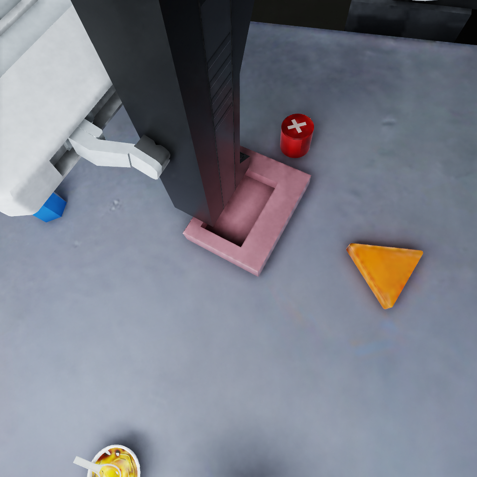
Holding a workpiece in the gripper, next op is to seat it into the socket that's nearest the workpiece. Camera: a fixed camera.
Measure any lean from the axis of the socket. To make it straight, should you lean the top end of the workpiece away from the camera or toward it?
away
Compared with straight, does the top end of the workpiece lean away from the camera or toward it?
toward
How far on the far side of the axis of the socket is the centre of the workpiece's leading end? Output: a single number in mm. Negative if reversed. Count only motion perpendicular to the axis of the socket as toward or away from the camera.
23.6
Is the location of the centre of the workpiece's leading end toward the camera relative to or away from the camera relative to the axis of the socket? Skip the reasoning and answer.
away
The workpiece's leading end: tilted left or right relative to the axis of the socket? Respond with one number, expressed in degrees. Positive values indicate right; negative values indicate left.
-4
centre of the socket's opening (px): [239, 204]
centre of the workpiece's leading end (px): [212, 186]
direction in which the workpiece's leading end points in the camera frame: [0.00, 0.30, 0.95]
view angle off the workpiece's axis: 28°
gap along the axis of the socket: 3.4 mm
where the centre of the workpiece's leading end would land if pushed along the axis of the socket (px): [213, 188]
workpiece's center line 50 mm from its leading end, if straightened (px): [201, 155]
